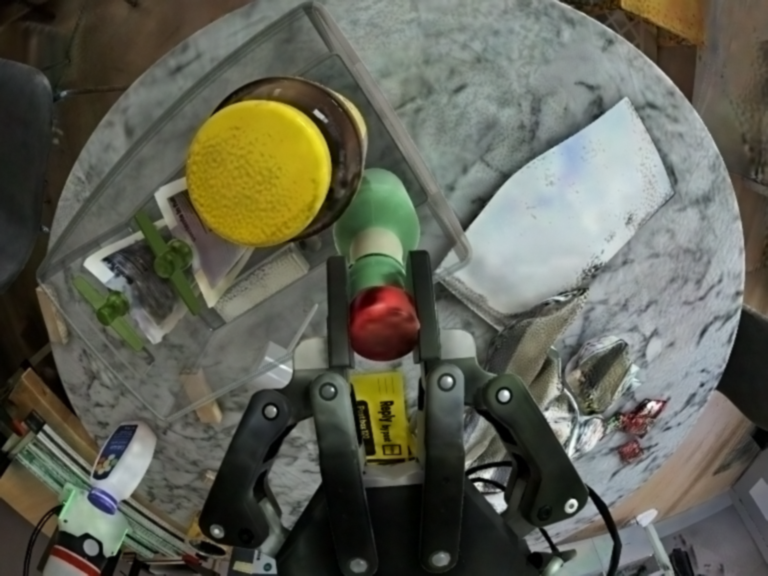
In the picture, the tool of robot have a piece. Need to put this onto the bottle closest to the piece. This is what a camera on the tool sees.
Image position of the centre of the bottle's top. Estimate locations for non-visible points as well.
(376, 312)

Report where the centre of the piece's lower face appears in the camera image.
(382, 312)

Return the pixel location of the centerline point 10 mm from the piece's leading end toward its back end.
(383, 332)

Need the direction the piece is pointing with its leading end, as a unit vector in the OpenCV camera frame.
[-0.04, -0.61, 0.79]

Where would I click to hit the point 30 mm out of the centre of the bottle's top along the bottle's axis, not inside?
(378, 366)

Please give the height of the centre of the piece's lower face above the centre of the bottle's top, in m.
0.0028

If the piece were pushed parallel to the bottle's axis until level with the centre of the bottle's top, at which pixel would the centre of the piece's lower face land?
(382, 308)

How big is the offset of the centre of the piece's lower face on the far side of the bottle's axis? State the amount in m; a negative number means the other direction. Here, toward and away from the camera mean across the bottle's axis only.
-0.0017

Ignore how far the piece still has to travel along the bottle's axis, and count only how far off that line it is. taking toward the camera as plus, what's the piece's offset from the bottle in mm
+1.7 mm

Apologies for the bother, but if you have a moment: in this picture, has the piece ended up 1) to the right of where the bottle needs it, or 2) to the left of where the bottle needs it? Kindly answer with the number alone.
1

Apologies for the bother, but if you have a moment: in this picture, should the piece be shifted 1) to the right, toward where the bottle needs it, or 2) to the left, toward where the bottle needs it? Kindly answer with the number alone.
2

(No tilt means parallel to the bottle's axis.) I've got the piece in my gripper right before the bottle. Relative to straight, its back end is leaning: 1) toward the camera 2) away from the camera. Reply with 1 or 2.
2

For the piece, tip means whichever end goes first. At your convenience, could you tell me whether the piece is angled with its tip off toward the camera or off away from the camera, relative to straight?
Toward
